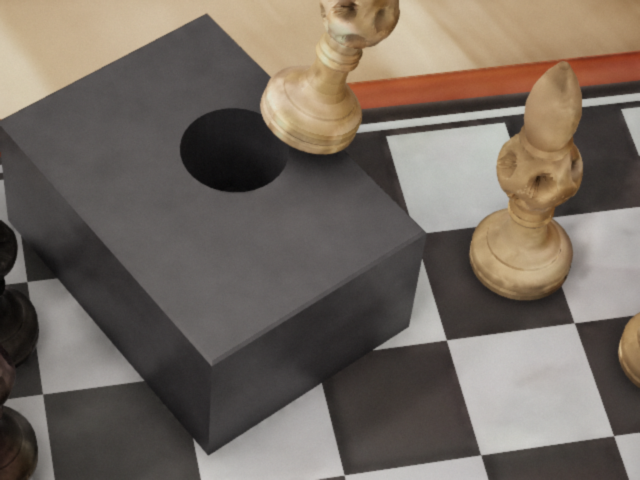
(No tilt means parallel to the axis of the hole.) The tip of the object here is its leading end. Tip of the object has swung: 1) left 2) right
1
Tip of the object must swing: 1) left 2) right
2
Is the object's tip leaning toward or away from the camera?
It's leaning toward the camera.
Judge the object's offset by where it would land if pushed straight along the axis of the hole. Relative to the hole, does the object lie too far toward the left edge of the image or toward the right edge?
It lies too far toward the right edge.
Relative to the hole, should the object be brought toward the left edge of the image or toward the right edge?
It should be brought toward the left edge.
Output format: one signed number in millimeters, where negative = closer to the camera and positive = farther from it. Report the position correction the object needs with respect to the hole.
-5.8
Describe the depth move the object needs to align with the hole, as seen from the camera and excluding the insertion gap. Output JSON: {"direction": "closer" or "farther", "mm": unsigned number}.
{"direction": "closer", "mm": 5.8}
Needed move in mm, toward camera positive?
5.8 mm
